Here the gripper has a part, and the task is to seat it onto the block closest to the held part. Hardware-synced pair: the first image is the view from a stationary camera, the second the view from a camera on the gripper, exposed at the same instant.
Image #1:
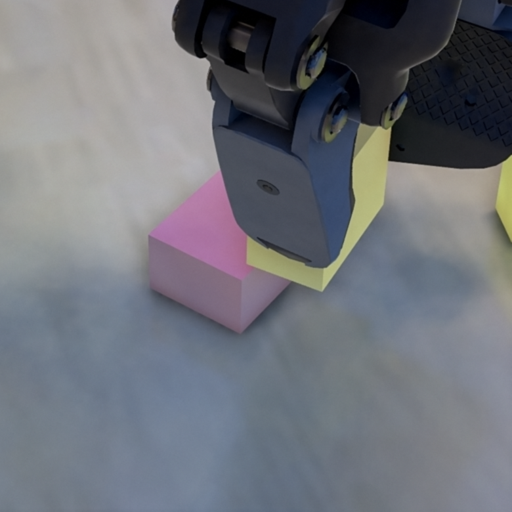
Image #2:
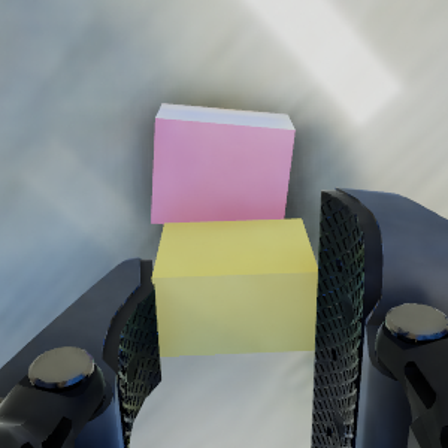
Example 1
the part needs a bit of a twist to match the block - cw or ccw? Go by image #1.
cw
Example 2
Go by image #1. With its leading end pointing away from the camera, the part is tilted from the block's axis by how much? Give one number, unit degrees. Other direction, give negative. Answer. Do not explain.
0
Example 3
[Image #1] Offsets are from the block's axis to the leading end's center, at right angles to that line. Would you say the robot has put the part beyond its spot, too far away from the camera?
No
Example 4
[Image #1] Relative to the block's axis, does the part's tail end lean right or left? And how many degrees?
0°
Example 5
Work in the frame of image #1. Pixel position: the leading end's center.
[316, 233]
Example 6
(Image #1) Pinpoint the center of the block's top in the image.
[234, 218]
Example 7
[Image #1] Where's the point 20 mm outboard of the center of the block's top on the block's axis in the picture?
[235, 145]
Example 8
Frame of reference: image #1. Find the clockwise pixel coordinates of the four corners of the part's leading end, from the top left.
[311, 179], [383, 204], [322, 291], [246, 263]
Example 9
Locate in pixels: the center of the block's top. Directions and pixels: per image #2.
[221, 177]
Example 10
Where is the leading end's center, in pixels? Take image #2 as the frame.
[234, 255]
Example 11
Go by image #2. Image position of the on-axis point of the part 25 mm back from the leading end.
[236, 312]
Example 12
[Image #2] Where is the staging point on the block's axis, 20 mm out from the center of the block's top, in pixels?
[220, 211]
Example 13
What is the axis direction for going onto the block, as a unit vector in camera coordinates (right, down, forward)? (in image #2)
[-0.04, -0.36, 0.93]
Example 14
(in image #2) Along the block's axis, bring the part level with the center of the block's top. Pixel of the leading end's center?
[234, 252]
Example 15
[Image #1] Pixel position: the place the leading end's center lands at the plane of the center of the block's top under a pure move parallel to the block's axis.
[315, 239]
